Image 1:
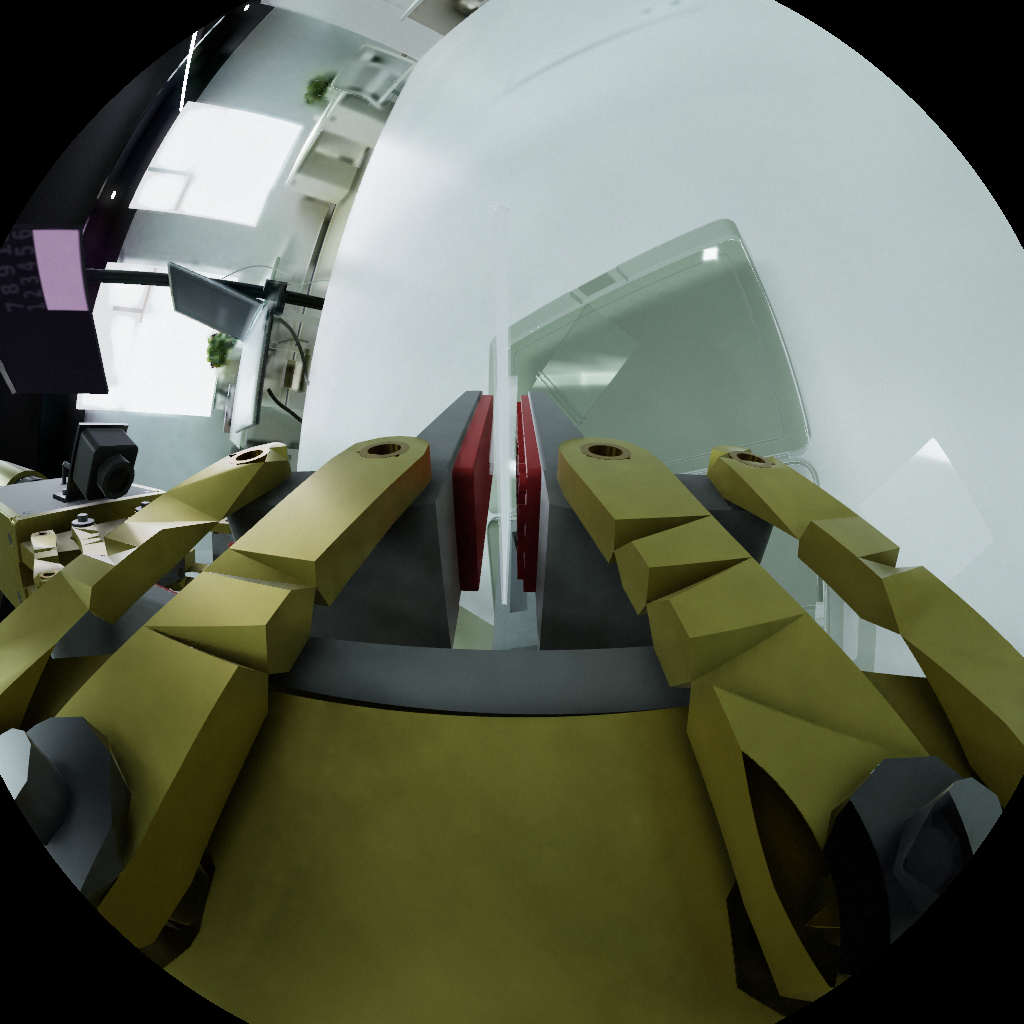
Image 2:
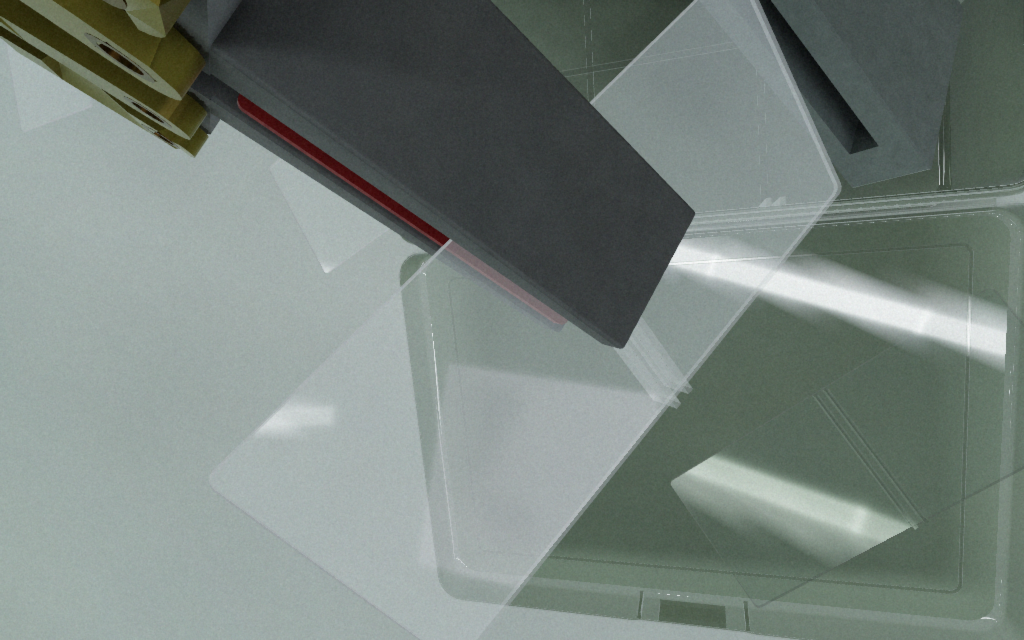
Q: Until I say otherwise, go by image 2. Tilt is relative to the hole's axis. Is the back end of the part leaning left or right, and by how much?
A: Left, 18.6°
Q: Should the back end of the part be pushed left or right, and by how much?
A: Right, 18.6°
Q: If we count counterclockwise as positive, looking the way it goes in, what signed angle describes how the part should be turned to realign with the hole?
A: 2.7°
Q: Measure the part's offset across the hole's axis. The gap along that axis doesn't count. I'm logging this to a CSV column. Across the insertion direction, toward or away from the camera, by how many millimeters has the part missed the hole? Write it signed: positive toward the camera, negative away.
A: 4
